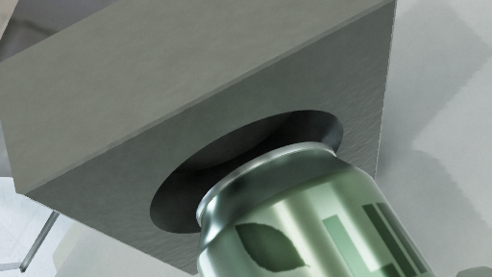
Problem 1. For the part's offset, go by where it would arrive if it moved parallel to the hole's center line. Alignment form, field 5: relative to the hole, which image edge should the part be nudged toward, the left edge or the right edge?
Left edge
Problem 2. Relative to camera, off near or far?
Far
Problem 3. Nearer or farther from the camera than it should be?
farther
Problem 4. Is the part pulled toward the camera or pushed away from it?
pushed
